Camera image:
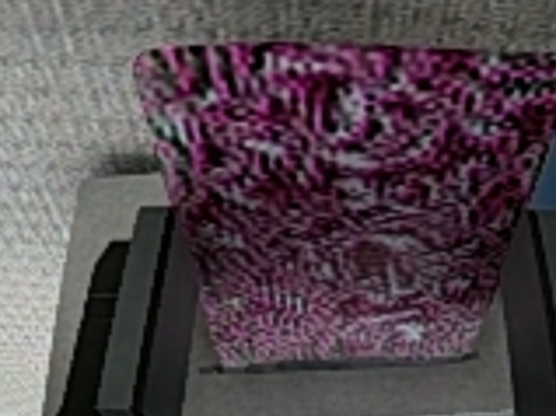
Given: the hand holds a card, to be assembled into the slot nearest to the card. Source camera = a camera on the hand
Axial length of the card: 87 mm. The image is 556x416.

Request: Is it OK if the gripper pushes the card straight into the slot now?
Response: No. Swing the card's rear end 3° toward the camera, pivoting on its leading end. Shift the card 2 mm left. Then slide it straight in.
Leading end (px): (347, 360)
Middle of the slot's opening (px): (339, 362)
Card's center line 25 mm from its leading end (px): (350, 305)
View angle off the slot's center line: 22°
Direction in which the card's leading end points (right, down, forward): [0.08, 0.55, 0.83]
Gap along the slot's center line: 2 mm
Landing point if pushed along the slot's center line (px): (347, 363)
